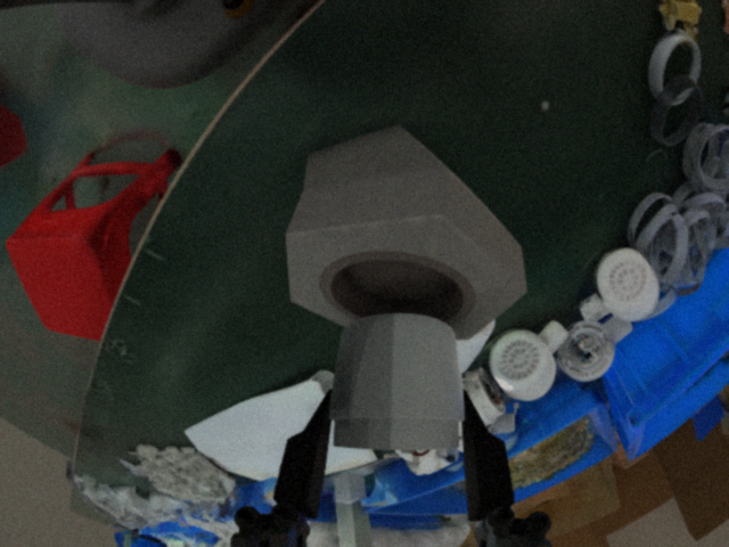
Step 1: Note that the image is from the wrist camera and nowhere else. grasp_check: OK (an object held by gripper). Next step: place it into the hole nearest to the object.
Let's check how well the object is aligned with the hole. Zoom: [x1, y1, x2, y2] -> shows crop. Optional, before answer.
[190, 210, 510, 530]
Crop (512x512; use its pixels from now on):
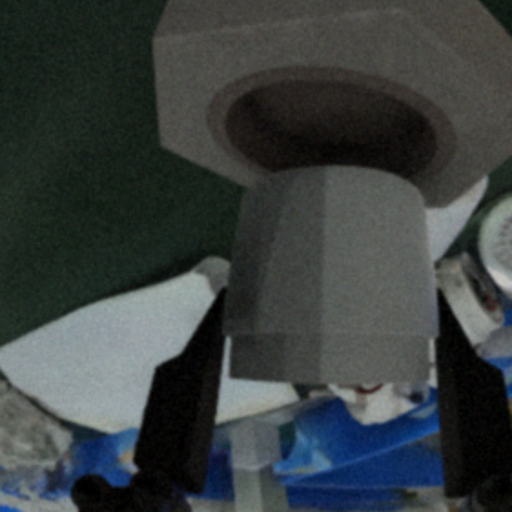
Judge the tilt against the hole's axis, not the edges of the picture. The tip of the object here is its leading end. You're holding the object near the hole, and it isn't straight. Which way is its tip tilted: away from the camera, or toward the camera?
toward
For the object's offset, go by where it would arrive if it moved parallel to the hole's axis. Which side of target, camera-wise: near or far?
Far.
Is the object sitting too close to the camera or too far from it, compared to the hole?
Too far
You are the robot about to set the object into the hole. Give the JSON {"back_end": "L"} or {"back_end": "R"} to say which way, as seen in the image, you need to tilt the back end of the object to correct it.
{"back_end": "L"}
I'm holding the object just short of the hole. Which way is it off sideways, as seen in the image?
Right.
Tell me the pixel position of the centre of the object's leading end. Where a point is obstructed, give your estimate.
(332, 195)
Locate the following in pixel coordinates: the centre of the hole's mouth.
(329, 143)
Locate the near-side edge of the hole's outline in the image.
(336, 81)
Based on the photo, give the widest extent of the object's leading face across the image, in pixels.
170 px
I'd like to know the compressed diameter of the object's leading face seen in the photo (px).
58 px
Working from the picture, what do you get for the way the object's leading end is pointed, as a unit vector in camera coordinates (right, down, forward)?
[0.05, -0.87, 0.49]
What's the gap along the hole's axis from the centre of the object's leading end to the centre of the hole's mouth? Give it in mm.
5.6 mm
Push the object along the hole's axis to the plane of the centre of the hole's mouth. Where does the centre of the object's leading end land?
(335, 178)
